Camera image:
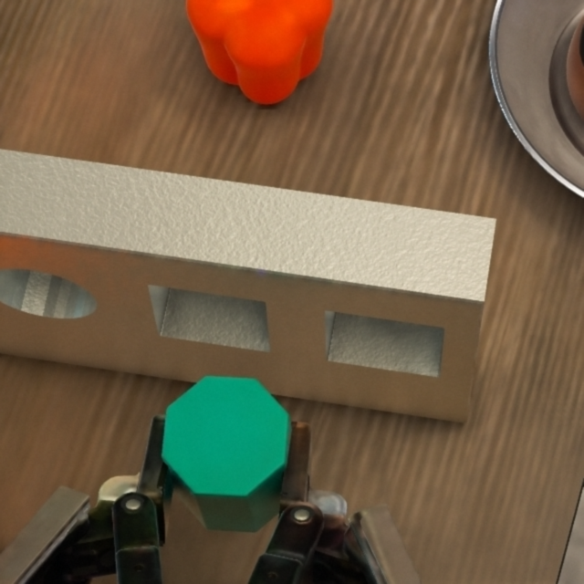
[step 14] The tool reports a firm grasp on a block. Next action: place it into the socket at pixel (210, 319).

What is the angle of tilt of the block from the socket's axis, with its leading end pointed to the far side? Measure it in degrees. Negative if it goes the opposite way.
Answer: -2
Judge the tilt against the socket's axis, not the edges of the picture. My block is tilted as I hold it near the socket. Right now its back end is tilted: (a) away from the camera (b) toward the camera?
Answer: a
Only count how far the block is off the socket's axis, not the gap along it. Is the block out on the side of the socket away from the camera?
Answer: No
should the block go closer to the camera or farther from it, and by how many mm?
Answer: farther from the camera, 16.3 mm
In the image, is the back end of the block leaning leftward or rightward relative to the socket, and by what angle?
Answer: Rightward, 5°
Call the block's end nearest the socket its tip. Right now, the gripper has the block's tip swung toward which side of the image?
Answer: Left
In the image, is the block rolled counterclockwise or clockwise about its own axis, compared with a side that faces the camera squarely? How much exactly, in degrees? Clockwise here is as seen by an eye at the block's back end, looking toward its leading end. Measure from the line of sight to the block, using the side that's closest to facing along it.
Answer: 6° counterclockwise
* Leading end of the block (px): (236, 398)
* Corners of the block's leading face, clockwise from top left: (200, 374), (261, 378), (270, 421), (213, 418)
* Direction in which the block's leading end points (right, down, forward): [0.08, -0.93, 0.37]
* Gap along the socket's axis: 30.8 mm
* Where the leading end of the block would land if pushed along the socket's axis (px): (254, 307)
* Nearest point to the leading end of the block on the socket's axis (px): (192, 408)
